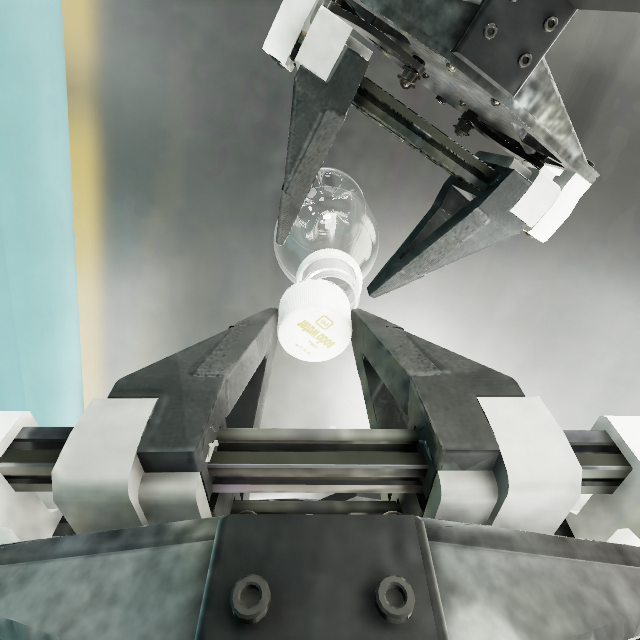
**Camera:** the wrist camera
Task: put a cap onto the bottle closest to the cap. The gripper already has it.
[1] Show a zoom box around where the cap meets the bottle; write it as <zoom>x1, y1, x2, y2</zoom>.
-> <zoom>250, 220, 420, 390</zoom>
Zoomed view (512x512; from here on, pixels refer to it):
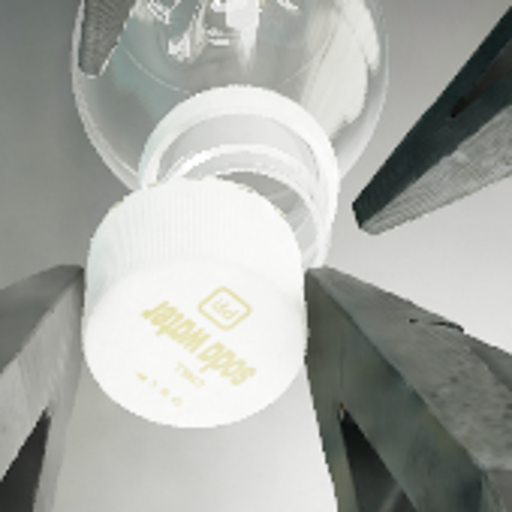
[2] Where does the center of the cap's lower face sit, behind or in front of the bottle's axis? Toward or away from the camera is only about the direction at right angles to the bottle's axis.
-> Behind
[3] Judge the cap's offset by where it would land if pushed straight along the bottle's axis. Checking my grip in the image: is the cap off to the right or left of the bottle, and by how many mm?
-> Left, 6.8 mm
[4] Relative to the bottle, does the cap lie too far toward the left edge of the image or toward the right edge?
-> It lies too far toward the left edge.
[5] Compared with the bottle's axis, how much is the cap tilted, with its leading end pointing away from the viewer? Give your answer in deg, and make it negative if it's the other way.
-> -8.8
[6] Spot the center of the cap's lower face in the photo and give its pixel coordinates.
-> x=194, y=267
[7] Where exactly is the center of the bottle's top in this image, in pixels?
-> x=241, y=242
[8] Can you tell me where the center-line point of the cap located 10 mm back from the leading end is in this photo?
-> x=194, y=309
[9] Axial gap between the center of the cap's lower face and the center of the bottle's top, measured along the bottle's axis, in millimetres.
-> 2.6 mm
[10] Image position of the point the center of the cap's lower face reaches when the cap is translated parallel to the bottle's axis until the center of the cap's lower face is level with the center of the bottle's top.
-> x=194, y=259
